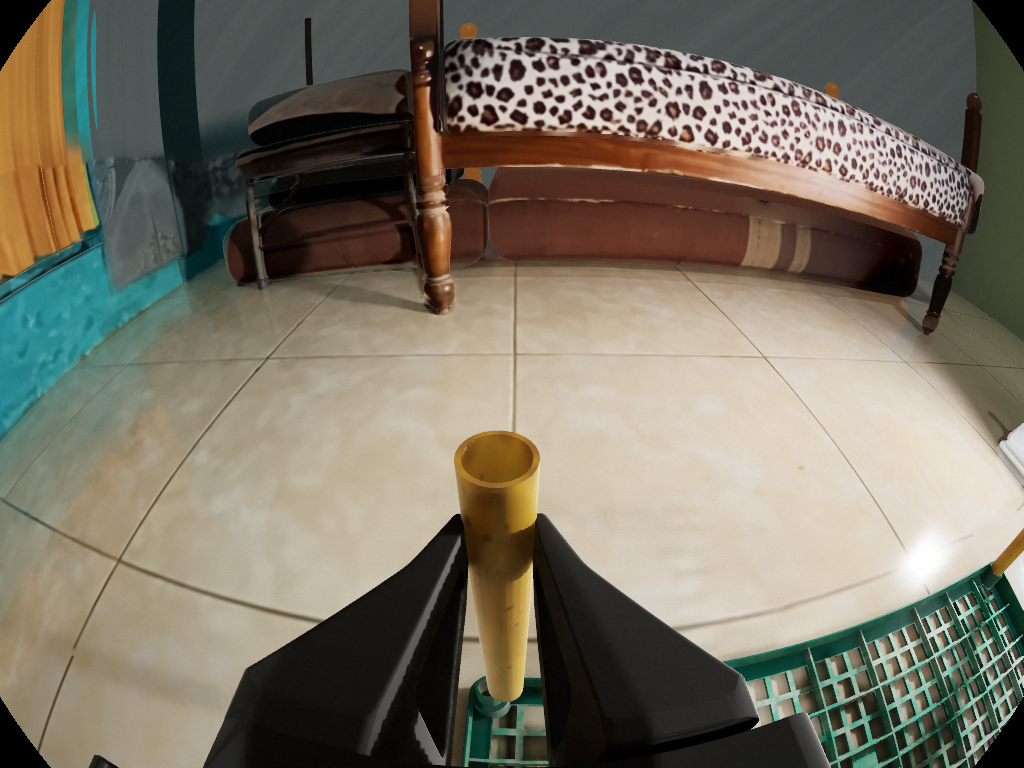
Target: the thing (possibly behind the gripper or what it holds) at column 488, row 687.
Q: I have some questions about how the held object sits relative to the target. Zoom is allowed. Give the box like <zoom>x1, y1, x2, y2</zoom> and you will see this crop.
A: <zoom>460, 640, 570, 750</zoom>
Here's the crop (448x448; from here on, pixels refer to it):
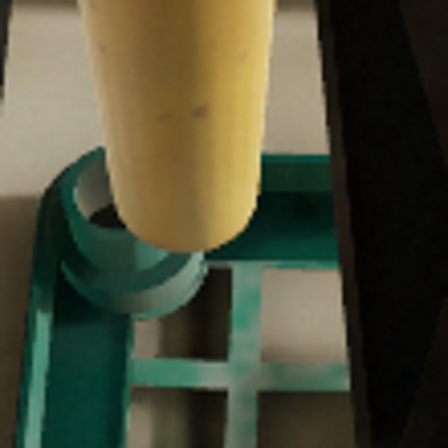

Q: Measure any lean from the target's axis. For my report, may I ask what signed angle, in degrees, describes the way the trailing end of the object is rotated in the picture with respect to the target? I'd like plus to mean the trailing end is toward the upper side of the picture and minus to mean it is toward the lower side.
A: +2°

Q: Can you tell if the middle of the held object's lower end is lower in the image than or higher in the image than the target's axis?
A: Lower

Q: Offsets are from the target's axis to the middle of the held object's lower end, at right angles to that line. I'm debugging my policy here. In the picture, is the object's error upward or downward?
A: Downward

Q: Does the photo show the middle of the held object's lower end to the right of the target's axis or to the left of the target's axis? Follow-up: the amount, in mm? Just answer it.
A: 10 mm right

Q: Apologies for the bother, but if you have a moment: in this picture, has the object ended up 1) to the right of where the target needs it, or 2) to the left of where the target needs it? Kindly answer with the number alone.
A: 1
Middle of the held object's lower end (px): (185,189)
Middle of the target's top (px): (116,192)
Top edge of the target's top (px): (117,144)
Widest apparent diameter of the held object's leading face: 144 px
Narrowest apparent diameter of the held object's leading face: 126 px
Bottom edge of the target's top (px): (114,242)
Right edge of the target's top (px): (171,193)
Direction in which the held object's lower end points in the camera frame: [0.00, 0.85, 0.53]
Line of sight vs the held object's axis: 16°

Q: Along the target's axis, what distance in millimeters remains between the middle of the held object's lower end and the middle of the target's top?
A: Unclear from nearly end-on: probably 0 to 15 mm. A side view would settle it.
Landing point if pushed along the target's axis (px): (187,206)
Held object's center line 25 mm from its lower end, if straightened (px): (180,143)
